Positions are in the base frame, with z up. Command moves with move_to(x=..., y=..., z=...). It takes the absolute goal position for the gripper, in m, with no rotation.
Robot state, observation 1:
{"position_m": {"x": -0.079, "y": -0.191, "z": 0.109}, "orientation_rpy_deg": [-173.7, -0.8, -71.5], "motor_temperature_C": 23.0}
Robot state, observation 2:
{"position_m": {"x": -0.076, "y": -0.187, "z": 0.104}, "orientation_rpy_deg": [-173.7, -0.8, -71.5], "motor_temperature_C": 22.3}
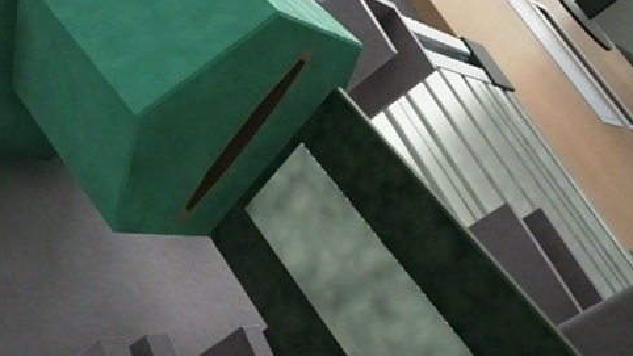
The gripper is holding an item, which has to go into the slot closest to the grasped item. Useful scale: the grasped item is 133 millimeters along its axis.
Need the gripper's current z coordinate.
0.104
